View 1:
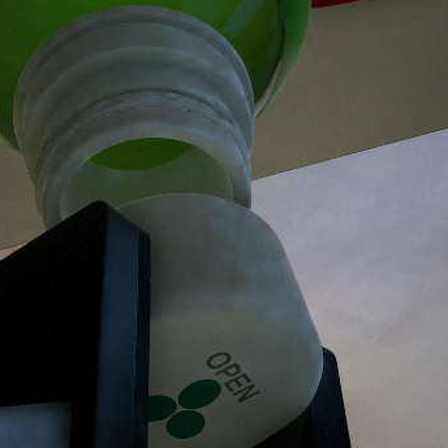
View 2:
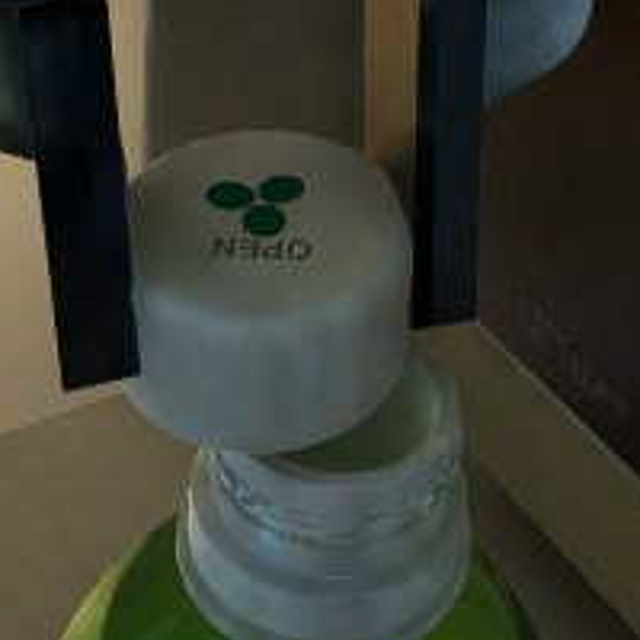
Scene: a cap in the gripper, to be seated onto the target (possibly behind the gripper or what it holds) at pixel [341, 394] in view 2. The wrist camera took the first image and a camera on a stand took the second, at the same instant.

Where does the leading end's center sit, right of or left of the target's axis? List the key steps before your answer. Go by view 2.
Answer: Leading end at [262, 344], target at [341, 394]
Gap along the axis ≈ 3.6 mm
Pushed straight on, it lands at [260, 369]
Its miss has a component of 82.8 px left
Scale that way ≈ 9.6 px/mm
Offset = 82.8 / 9.6 = 8.6 mm
Answer: left
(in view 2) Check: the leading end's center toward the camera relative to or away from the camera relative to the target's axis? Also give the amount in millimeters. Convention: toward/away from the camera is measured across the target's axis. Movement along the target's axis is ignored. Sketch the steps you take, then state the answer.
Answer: View 2: leading end at [262, 344], target at [341, 394]
View 1: leading end at [165, 284], target at [148, 210]
Let g be the gap along the axis, d the offset away from view 2's camera, and s the offset to the right in view 2
s ≈ -8.6 mm
In view 2 it looks 4.2 mm out along the axis: 0.72 g + 0.7 d + 0.03 s = 4.2
In view 1 it looks 0.7 mm across the axis (right is positive): -0.93 d - 0.38 s = 0.7
Solving: g = 3.5 mm, d = 2.8 mm
Answer: 2.8 mm away
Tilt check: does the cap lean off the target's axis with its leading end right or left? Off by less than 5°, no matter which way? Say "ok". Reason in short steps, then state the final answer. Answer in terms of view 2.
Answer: Leading end at [262, 344]
10 mm back along its center line: [263, 272]
If it were straight, that would be at [268, 268]
The difference has a component of 4.8 px left
At about 10.07 px/mm, that's 4.8 / 10.07 = 0.5 mm
Its back end leans asin(0.5 / 10) = 3° that way, so its leading end points right
Answer: ok
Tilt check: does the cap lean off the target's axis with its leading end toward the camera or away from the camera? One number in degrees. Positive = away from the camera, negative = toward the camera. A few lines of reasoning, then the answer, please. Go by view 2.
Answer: If it were straight, the cap would be seen about 48° from end-on
It's seen about 45° from end-on
Its back end leans 48 - 45 = 3° toward the camera, so its leading end points away from the camera
Answer: 3
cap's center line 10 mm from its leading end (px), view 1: [180, 346]
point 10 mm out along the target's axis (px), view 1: [156, 267]
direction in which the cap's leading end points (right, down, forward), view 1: [-0.21, -0.60, 0.77]
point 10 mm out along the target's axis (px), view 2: [350, 321]
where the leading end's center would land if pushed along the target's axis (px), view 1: [162, 265]
